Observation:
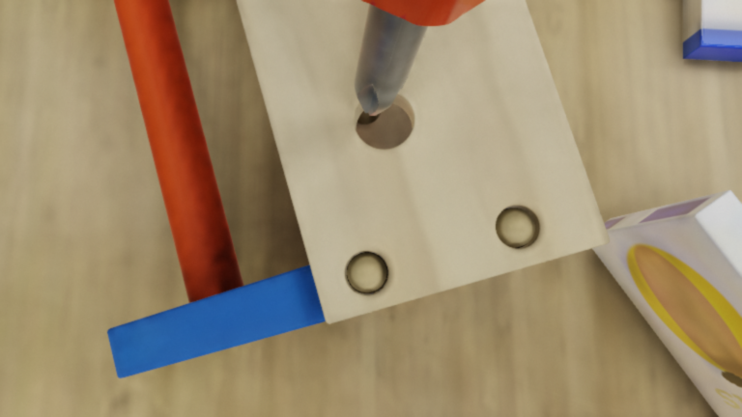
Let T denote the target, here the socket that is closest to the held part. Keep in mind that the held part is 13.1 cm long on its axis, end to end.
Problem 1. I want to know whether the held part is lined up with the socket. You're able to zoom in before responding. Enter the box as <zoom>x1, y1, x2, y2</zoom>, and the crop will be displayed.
<zoom>310, 50, 450, 190</zoom>
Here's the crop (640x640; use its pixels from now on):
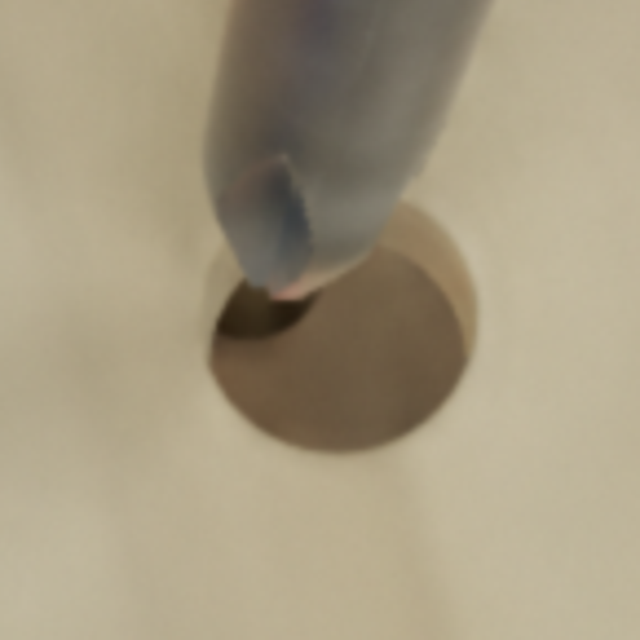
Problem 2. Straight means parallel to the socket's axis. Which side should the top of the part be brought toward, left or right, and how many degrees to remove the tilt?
Left, 9°
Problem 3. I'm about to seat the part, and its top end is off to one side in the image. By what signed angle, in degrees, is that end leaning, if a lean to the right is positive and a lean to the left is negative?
9°
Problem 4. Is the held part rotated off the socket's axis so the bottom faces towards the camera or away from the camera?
Towards
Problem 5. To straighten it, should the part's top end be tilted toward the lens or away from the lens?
Toward the lens, 6 degrees.
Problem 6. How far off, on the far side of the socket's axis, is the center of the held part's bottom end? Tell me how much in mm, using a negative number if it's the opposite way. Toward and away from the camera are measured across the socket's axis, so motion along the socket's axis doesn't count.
0.6
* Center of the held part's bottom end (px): (281,263)
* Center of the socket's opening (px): (337,315)
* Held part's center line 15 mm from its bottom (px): (322,123)
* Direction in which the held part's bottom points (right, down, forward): [-0.12, 0.23, 0.97]
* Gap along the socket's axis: 7.7 mm
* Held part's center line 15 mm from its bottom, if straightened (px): (273,159)
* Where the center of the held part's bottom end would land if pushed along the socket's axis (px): (285,308)
